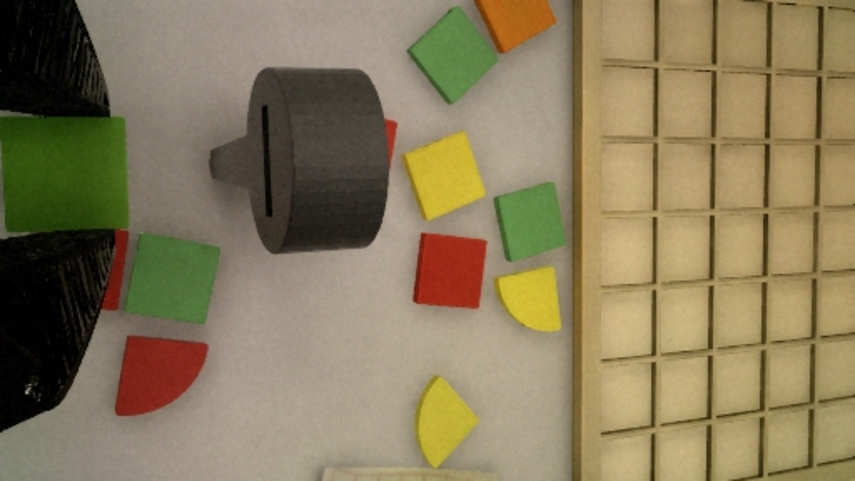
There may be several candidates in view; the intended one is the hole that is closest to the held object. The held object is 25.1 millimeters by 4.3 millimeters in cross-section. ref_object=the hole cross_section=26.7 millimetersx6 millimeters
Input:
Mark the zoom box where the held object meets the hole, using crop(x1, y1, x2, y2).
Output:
crop(0, 0, 470, 470)
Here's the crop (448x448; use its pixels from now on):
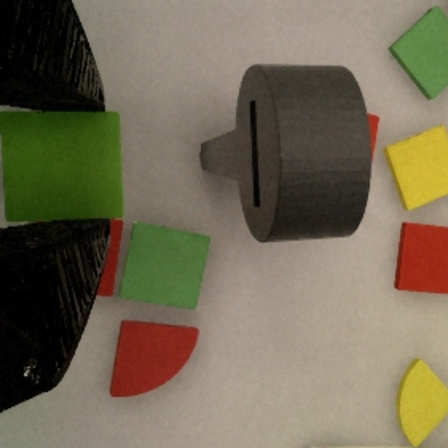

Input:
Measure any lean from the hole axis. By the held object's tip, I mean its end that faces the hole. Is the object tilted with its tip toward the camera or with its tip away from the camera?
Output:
It's tilted 6.9° with its tip toward the camera.

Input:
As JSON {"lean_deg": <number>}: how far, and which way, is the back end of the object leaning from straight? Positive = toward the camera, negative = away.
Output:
{"lean_deg": -6.9}

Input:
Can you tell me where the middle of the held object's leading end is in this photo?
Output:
(121, 165)

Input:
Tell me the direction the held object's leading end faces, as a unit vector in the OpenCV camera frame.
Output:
[0.95, -0.04, 0.29]

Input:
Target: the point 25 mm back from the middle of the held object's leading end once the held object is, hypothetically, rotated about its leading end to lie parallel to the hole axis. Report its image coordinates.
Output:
(4, 168)

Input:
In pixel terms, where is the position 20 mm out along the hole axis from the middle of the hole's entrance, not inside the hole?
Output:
(173, 156)

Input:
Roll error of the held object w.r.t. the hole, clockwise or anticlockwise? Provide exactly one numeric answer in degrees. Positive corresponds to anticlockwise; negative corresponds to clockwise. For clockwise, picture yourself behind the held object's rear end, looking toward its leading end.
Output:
-1.1

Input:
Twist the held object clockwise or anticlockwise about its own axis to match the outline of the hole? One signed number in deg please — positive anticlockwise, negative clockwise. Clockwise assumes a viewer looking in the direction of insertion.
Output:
+1.1

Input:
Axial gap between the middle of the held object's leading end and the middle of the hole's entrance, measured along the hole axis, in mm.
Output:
32.4 mm

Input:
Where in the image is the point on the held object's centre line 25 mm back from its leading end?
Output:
(5, 166)

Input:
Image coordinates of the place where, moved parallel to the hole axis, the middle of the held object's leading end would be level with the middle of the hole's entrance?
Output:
(256, 161)

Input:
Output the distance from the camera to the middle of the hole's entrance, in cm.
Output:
21.8 cm

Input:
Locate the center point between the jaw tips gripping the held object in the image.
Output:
(89, 165)

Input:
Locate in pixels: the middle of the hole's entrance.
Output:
(254, 154)

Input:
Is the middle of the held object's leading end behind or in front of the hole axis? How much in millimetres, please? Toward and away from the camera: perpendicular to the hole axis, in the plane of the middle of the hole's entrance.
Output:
in front, 1.5 mm

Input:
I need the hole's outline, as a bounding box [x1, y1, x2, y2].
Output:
[249, 100, 260, 207]

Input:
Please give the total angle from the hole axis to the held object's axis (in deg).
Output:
7.0°
